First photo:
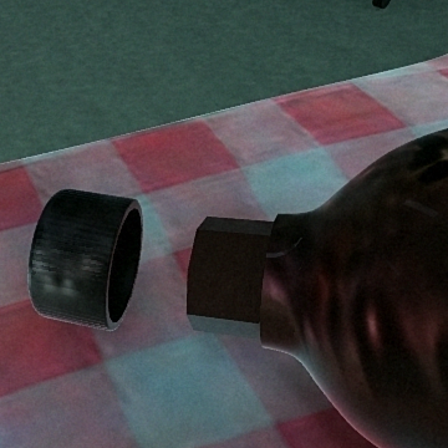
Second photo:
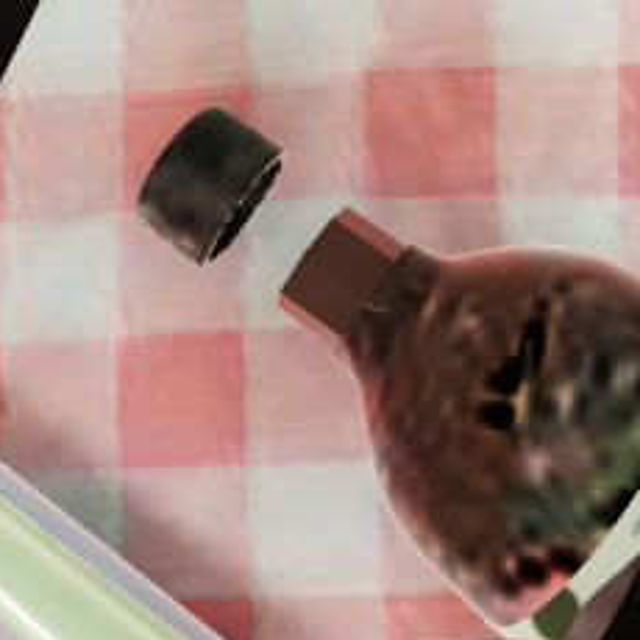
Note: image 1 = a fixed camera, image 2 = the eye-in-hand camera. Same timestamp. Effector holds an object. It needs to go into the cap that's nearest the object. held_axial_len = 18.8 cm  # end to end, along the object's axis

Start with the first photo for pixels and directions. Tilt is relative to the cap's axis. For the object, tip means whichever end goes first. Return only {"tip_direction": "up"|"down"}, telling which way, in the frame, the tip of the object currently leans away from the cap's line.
{"tip_direction": "down"}
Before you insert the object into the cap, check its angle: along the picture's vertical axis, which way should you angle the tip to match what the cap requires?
Up
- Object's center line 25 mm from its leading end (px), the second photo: (420, 333)
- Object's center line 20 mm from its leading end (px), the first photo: (302, 283)
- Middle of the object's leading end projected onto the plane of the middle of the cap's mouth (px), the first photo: (125, 260)
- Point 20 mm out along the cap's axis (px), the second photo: (329, 268)
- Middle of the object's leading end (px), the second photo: (312, 255)
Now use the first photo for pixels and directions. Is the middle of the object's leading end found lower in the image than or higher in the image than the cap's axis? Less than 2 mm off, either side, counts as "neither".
neither
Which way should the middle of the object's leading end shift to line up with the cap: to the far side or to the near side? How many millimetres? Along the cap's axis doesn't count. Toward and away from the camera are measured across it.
Far side, 0.9 mm
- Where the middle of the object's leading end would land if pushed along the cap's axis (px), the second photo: (245, 208)
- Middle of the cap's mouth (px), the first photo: (125, 265)
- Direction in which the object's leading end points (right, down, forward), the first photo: [-0.91, -0.11, 0.40]
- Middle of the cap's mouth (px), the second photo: (246, 209)
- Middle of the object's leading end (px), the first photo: (199, 273)
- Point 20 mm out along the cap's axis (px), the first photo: (219, 283)
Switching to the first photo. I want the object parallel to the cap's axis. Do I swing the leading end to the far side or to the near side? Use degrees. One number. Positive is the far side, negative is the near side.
-5
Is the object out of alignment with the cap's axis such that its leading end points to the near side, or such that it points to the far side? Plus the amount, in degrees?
Far side, 5°
